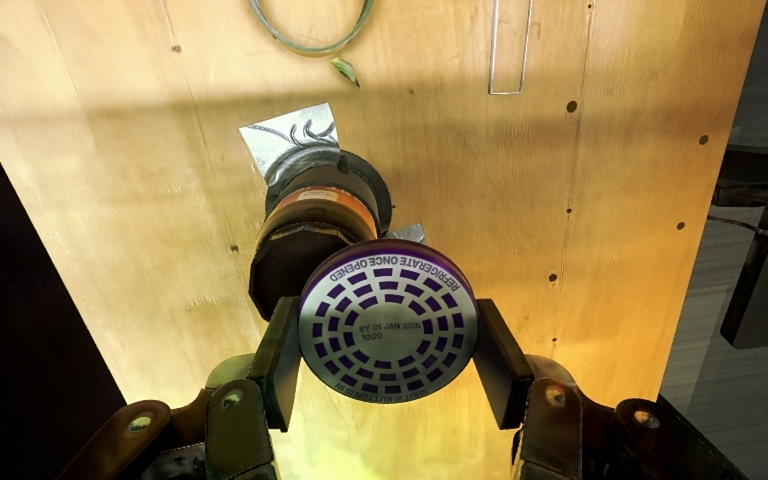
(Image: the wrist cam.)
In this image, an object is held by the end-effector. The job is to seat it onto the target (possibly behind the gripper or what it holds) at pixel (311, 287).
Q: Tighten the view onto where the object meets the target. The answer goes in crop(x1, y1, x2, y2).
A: crop(180, 30, 570, 420)
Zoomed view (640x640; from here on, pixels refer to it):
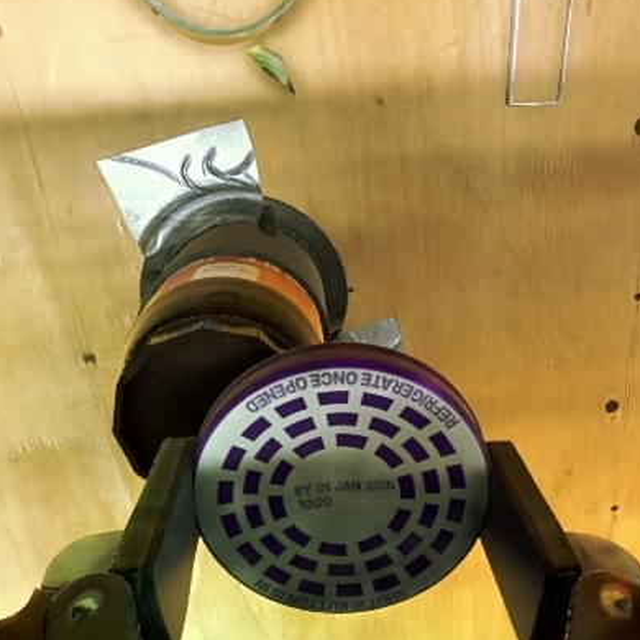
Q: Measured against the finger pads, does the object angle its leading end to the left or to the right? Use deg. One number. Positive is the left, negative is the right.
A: 0
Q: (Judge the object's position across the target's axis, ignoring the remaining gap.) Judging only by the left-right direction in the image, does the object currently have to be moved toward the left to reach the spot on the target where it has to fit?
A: Yes
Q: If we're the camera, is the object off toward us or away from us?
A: toward us
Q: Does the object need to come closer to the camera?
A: No.
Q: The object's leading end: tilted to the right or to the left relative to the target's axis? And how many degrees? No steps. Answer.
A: 4° right
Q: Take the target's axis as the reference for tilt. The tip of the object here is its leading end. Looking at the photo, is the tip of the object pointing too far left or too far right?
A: It's pointing too far right.
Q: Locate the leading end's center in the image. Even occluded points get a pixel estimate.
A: (340, 476)
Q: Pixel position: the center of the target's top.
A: (216, 423)
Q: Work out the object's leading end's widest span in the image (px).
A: 292
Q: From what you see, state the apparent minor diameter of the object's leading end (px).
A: 245
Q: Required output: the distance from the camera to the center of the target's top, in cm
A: 16.6 cm
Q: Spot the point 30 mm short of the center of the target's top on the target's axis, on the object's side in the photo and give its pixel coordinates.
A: (203, 483)
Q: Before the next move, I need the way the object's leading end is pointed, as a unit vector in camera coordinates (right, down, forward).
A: [-0.02, -0.37, 0.93]
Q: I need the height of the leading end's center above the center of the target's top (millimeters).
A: 40
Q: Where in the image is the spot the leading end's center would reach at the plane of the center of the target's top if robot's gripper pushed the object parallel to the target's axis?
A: (326, 397)
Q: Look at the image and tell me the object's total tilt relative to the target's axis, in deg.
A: 4
